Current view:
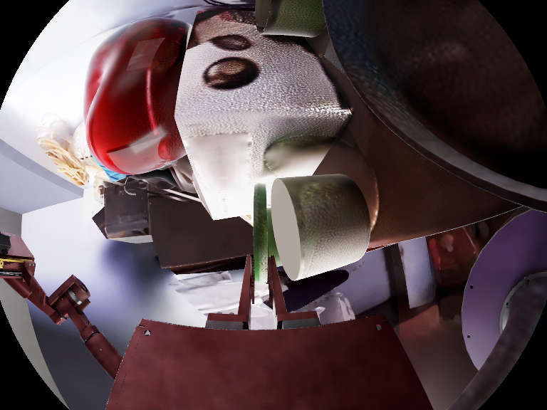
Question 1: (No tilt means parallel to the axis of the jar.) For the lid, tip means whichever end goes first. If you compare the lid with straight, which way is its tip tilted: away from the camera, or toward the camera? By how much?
Toward the camera, 7 degrees
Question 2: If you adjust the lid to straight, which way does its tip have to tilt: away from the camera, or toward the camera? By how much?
Away from the camera, 7 degrees
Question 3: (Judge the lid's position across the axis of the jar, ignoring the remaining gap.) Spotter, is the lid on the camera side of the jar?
No
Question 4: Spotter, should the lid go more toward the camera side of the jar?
Yes
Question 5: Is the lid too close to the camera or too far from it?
Too far
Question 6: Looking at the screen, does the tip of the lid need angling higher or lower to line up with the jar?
Higher
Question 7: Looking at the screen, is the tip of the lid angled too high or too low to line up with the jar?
Too low
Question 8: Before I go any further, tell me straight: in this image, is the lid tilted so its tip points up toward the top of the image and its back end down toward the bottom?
No
